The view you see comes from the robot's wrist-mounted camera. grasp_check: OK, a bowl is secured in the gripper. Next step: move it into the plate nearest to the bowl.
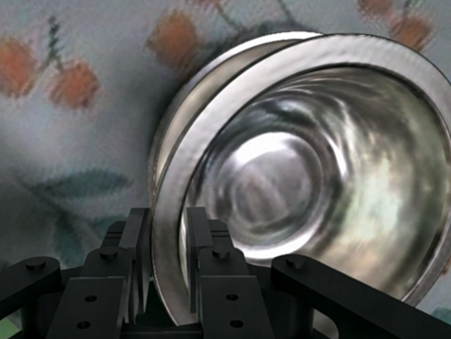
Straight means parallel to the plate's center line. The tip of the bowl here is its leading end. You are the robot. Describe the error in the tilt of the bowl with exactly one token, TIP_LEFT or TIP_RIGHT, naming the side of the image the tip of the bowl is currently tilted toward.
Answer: TIP_LEFT
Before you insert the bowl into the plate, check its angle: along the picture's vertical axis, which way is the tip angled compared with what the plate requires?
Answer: Up
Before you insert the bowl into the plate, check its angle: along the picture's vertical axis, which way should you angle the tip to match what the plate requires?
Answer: Down
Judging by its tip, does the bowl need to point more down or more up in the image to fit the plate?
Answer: down
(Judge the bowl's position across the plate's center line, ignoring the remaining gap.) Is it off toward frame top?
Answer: No
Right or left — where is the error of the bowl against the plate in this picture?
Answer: Left
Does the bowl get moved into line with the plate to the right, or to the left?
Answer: right
